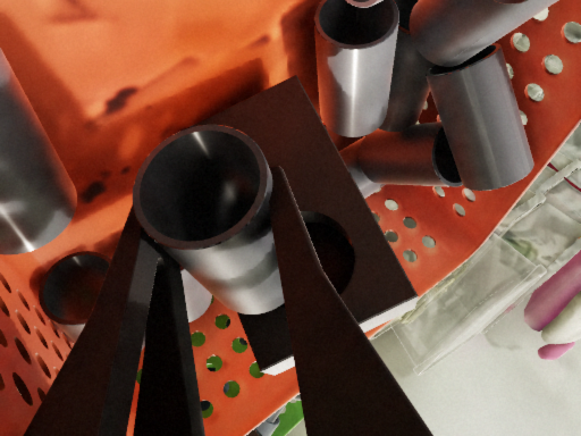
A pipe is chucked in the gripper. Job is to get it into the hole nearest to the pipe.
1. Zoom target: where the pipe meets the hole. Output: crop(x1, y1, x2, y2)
crop(60, 96, 400, 436)
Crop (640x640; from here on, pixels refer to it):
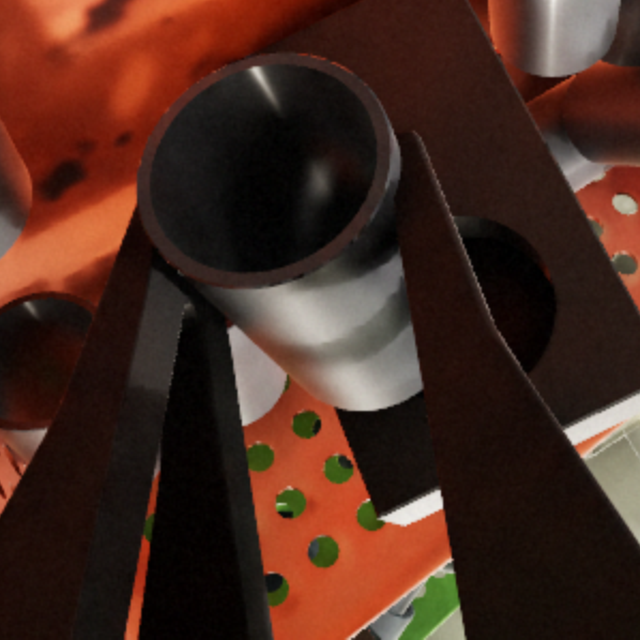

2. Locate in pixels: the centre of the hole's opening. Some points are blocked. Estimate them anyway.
(458,307)

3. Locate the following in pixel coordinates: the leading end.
(367,320)

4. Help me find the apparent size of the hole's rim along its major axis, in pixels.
194

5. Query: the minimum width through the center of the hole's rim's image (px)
185

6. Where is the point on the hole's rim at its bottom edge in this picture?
(458,404)

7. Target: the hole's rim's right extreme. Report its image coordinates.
(555,302)

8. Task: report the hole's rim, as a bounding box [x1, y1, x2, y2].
[363, 216, 555, 403]

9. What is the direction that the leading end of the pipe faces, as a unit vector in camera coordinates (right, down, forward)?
[0.16, 0.41, 0.90]

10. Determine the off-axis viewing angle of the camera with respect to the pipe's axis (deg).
23

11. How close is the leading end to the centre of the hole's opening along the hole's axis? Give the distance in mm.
5.9 mm

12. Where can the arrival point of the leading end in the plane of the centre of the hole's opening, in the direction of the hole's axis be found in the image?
(376,328)

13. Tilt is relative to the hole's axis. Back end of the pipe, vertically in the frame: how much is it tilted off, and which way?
5°, up

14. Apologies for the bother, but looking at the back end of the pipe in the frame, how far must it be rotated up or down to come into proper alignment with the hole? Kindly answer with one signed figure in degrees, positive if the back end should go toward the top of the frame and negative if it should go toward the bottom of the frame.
-5°

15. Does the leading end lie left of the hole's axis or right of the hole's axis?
left

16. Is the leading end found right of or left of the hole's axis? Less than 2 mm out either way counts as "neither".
left

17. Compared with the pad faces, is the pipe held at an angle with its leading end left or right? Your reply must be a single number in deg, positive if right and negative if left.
0

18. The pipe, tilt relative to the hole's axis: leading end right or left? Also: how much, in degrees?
1° left

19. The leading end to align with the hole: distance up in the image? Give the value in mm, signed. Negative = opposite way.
3.1

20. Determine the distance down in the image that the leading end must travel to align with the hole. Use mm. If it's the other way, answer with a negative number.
-3.1
